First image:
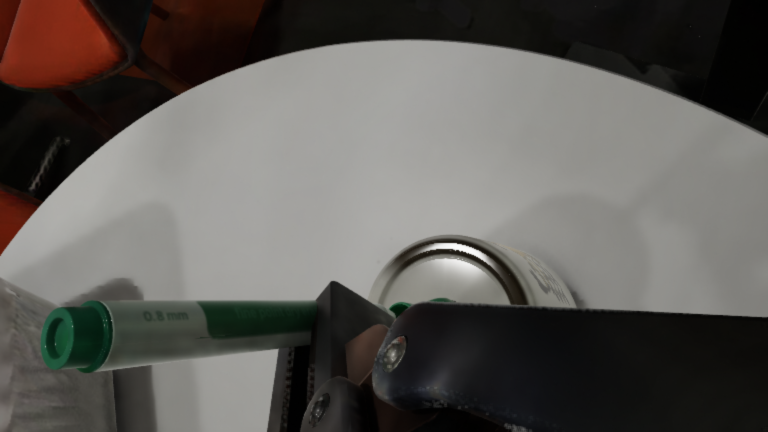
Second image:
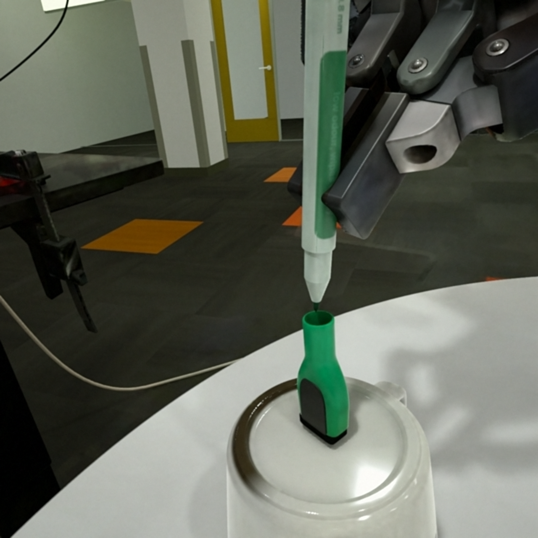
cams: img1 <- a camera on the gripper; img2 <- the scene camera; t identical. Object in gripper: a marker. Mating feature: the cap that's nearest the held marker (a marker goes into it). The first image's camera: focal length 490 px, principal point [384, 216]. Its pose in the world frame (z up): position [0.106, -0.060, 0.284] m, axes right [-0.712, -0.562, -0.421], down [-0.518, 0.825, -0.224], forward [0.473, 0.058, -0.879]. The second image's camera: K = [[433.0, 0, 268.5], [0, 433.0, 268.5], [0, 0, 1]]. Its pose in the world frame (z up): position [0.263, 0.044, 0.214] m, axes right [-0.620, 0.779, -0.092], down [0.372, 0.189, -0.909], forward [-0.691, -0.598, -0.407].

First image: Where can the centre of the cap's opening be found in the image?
[400, 319]
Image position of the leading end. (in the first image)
[399, 316]
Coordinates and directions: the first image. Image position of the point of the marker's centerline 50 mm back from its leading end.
[294, 323]
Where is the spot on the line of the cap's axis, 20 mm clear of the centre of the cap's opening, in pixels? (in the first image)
[372, 316]
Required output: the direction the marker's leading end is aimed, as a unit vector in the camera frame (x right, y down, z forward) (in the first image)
[0.50, 0.14, 0.85]
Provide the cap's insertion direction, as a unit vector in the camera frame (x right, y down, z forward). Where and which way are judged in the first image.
[0.42, 0.22, 0.88]
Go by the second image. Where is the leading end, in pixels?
[315, 312]
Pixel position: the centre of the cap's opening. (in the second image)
[318, 318]
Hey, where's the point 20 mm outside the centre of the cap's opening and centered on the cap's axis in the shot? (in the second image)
[315, 263]
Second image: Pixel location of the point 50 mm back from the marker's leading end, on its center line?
[321, 165]
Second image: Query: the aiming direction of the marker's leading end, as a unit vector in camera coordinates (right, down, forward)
[0.02, 0.87, 0.49]
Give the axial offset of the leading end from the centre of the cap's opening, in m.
0.0019 m
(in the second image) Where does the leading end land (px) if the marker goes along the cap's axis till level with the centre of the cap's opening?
[316, 317]
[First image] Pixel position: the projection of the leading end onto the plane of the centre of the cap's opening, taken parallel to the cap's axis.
[401, 316]
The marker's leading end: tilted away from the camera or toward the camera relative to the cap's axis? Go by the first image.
Toward
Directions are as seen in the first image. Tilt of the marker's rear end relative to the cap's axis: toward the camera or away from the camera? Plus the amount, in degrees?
Away, 5 deg
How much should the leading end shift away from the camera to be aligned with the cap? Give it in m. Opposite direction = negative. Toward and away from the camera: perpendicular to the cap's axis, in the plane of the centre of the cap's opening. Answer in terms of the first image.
0.0005
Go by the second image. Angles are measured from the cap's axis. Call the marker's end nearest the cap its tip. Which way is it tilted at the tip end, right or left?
left
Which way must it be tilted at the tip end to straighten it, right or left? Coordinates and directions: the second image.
right
